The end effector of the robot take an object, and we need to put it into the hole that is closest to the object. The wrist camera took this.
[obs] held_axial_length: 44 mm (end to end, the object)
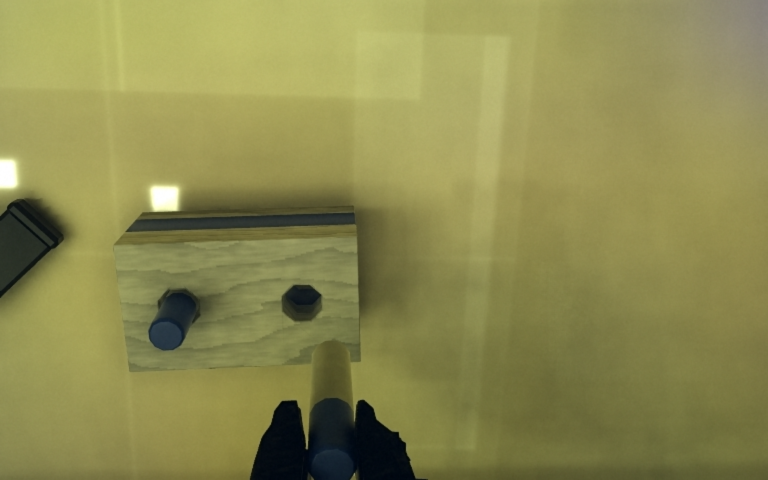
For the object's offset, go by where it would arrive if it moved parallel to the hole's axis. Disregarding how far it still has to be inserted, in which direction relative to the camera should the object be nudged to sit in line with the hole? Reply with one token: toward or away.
toward
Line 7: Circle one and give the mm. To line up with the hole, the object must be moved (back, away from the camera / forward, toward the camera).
Forward, toward the camera, 2 mm
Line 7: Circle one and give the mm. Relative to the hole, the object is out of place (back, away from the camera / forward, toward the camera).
Back, away from the camera, 2 mm
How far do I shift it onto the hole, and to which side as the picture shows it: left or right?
8 mm to the left
